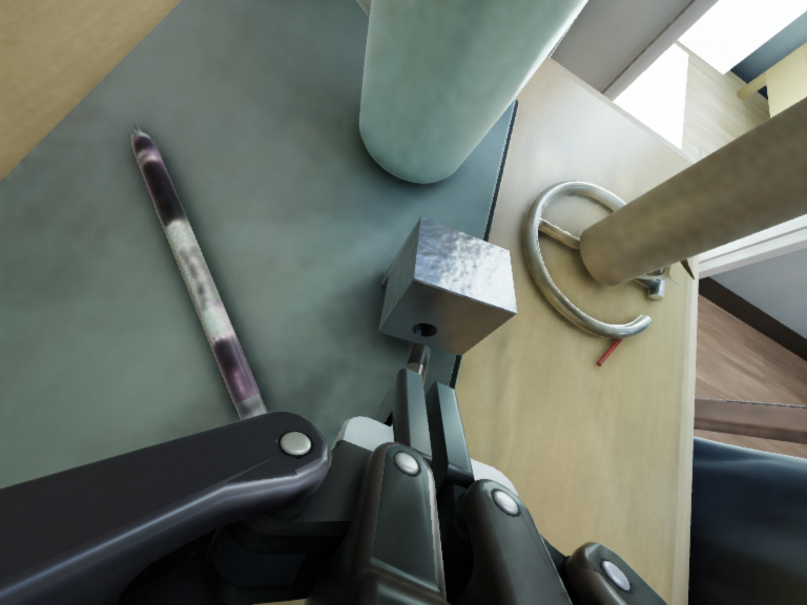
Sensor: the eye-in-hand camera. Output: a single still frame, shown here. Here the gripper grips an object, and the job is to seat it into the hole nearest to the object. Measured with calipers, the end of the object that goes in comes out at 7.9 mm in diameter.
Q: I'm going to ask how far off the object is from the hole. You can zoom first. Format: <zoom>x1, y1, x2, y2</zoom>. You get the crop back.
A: <zoom>360, 290, 470, 400</zoom>
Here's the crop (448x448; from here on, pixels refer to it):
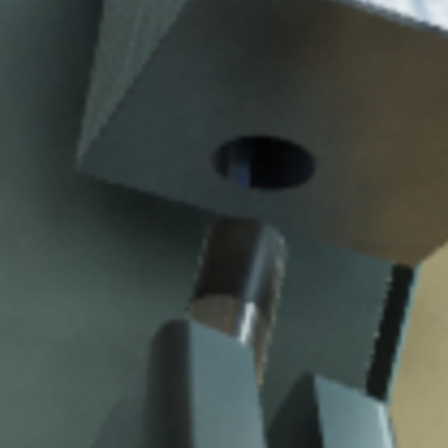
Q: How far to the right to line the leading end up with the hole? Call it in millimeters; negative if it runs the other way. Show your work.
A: Leading end at (247,237), hole at (264,163)
Gap along the axis ≈ 9.3 mm
Pushed straight in, it lands at (254,155)
Its miss has a component of 10.7 px to the left
Scale that way ≈ 9.92 px/mm
Offset = 10.7 / 9.92 = 1.1 mm
Answer: +1.1
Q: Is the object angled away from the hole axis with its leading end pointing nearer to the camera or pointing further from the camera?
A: further
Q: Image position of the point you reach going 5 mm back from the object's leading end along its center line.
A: (238,276)
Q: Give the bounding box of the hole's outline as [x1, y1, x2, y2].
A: [211, 135, 316, 190]
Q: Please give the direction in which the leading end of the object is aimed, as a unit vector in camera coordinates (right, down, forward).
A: [0.21, -0.64, 0.74]
